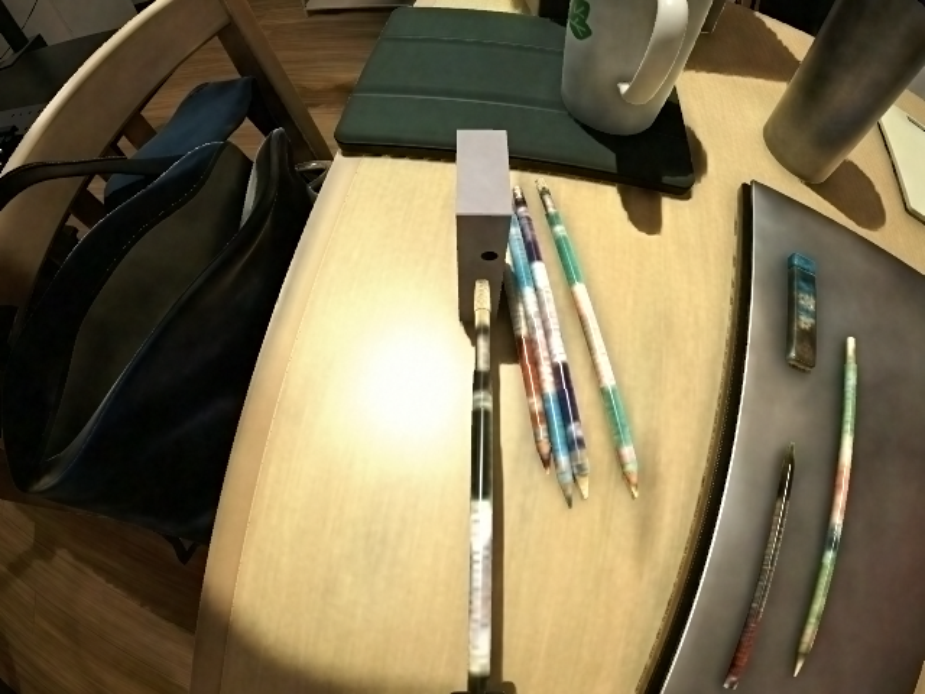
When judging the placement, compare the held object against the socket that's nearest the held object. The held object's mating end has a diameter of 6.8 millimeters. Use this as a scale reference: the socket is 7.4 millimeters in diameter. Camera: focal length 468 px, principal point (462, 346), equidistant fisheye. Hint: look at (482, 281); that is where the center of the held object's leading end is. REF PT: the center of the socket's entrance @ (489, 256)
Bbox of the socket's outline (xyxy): [480, 251, 498, 260]
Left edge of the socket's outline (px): (480, 256)
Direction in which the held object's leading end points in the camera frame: [0.02, -0.89, 0.45]
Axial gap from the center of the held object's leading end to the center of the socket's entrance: 7 mm
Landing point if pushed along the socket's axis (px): (481, 266)

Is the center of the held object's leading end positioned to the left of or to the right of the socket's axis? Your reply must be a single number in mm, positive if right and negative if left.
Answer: -3

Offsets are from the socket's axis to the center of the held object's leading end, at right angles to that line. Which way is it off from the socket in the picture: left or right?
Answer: Left

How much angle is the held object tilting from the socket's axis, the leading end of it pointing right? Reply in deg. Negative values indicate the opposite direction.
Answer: 1

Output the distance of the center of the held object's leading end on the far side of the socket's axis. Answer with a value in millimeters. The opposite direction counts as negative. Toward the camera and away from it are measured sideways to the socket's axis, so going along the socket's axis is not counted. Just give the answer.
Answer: 9

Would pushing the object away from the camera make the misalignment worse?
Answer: Yes

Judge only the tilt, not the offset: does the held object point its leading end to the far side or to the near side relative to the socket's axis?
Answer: Far side

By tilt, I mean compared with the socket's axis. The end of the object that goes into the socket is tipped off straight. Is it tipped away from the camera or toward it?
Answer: away
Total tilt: 7°
